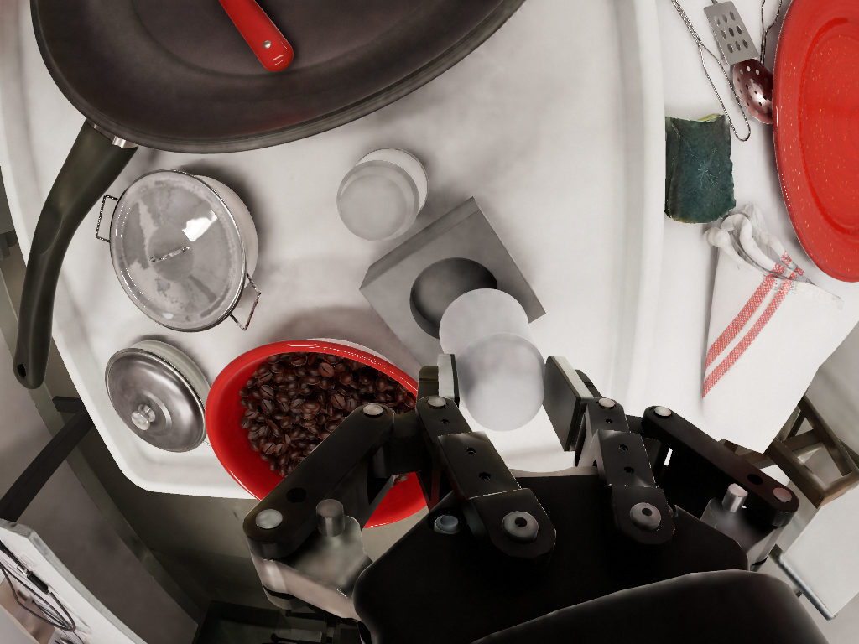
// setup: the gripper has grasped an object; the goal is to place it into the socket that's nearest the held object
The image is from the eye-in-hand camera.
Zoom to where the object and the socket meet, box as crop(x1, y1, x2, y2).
crop(330, 240, 640, 550)
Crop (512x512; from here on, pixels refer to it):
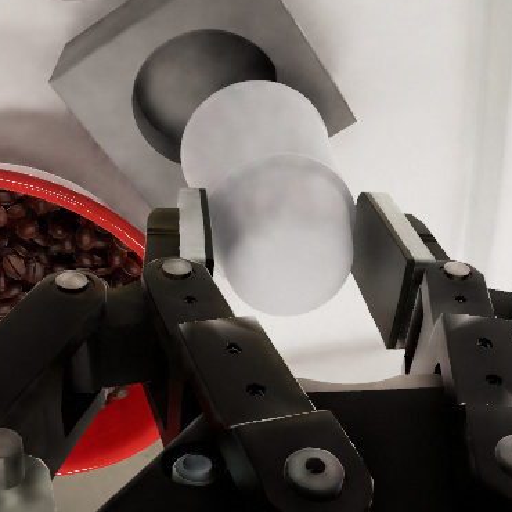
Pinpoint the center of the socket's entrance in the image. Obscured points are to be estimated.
(207,101)
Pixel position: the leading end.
(254,151)
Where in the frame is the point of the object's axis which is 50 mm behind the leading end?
(280,227)
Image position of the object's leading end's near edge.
(243,81)
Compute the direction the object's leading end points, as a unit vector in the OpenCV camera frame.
[-0.01, -0.35, 0.94]
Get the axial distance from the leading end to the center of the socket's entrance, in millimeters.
13.7 mm
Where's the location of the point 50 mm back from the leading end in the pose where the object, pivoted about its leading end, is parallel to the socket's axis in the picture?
(274,243)
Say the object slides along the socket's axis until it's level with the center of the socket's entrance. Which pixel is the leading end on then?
(250,132)
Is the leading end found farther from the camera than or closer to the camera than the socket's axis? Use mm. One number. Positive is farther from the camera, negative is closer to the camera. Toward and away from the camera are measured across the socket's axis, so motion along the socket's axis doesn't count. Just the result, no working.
13.2
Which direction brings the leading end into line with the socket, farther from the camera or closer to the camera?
Closer
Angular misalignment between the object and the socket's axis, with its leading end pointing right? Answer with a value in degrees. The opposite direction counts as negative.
-2
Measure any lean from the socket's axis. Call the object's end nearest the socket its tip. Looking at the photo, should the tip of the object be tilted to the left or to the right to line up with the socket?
To the right.
